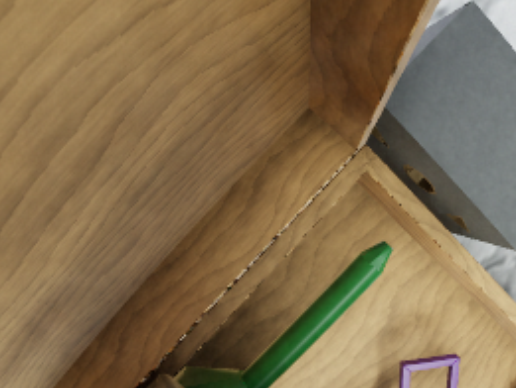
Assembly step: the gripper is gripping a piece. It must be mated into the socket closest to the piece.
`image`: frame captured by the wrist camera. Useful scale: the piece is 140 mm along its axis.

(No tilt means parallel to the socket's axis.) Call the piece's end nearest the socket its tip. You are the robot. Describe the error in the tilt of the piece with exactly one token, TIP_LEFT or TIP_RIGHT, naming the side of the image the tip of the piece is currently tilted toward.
TIP_RIGHT

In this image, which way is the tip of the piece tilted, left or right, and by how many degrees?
Right, 2 degrees

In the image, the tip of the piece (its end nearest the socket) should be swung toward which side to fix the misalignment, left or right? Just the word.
left

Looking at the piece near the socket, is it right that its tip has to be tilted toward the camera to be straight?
No

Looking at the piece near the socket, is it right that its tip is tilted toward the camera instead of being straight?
Yes

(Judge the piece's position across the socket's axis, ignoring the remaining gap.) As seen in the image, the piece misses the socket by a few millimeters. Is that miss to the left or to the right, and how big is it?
To the right, 6.1 mm
